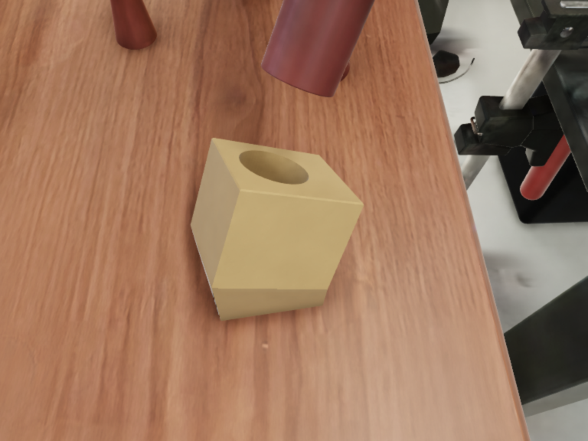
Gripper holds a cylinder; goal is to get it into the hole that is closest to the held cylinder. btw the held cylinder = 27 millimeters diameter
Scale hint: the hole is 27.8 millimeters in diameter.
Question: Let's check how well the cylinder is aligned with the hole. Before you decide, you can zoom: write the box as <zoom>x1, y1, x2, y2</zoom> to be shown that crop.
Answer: <zoom>130, 0, 420, 290</zoom>
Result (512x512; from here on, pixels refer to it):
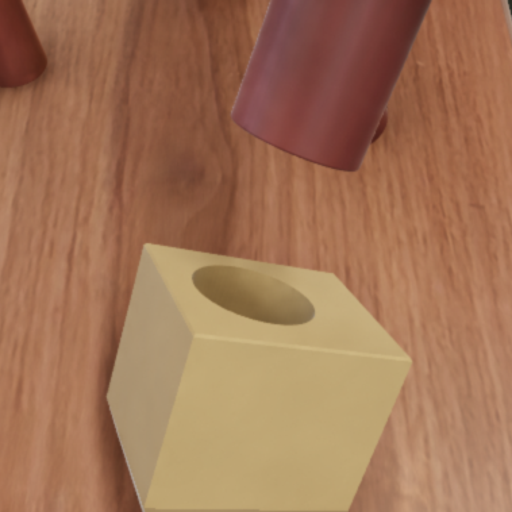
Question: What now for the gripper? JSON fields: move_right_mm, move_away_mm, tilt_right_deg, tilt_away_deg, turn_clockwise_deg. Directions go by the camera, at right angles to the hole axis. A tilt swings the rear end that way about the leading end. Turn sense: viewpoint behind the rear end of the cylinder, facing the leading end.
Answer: {"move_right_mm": 1.4, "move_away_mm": 3.9, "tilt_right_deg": -4, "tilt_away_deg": -1, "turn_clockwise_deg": 0}
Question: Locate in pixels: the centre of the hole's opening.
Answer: [254, 293]
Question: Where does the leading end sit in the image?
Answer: [295, 142]
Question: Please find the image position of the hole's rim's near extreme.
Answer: [247, 317]
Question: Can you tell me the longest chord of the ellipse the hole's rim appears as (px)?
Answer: 128 px
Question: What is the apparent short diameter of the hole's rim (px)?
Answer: 46 px
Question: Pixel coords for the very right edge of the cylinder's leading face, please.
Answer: [359, 169]
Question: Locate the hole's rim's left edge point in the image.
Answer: [192, 273]
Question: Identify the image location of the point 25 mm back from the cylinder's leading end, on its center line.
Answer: [346, 11]
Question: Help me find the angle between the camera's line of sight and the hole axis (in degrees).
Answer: 69°
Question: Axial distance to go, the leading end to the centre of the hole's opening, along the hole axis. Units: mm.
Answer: 34.0 mm
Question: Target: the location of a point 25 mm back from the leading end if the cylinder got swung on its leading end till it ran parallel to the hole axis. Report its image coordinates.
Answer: [337, 8]
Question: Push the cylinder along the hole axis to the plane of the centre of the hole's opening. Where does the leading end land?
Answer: [246, 298]
